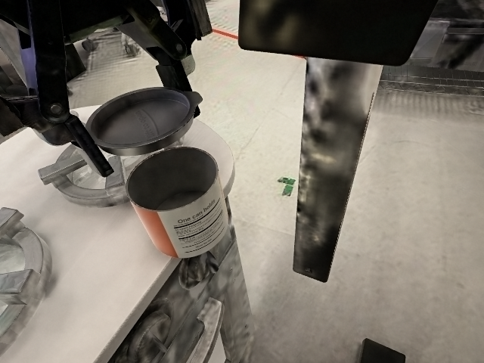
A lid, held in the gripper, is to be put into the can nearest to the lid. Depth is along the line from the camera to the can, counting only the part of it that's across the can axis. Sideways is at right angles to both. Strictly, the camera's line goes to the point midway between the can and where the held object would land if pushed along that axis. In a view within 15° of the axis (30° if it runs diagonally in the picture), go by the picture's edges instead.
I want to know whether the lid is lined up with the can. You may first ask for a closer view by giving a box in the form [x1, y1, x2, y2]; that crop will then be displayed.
[60, 70, 250, 260]
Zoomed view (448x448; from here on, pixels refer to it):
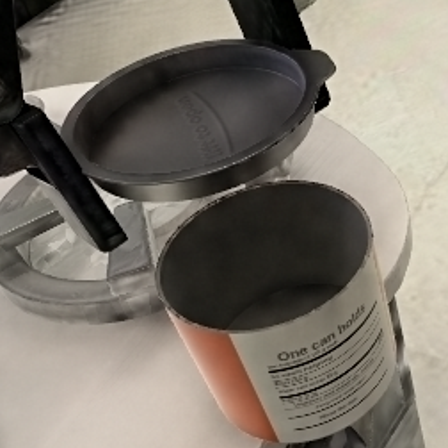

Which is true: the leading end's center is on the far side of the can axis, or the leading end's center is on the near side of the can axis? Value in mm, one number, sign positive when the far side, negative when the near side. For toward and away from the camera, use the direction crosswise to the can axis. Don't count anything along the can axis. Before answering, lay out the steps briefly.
Leading end at [201, 128], can at [265, 249]
Gap along the axis ≈ 38.1 mm
Pushed straight in, it lands at [243, 234]
Its miss has a component of 21.4 px to the far side
Scale that way ≈ 2.14 px/mm
Offset = 21.4 / 2.14 = 10.0 mm
=> +10.0

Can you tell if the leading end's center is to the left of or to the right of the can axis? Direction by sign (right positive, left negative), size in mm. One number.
-4.3

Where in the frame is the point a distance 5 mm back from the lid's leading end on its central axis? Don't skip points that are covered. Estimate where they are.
[195, 111]

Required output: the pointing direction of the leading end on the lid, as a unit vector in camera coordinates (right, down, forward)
[0.10, 0.70, 0.71]

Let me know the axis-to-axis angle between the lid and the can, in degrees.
1
